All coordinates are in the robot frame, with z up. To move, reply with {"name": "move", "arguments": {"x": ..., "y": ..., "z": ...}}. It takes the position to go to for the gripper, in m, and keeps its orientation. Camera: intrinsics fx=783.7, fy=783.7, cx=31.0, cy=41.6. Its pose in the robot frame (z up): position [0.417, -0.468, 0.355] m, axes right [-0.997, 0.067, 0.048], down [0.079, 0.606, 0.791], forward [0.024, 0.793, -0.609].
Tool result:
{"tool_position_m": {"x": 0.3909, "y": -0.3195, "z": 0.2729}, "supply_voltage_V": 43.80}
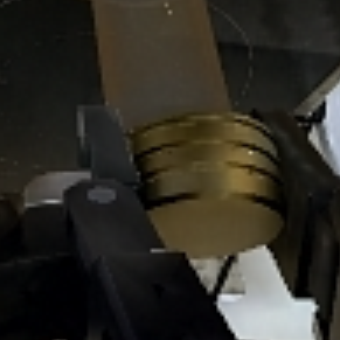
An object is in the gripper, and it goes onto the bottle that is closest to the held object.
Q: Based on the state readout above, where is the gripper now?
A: {"x": 0.3909, "y": -0.3195, "z": 0.2729}
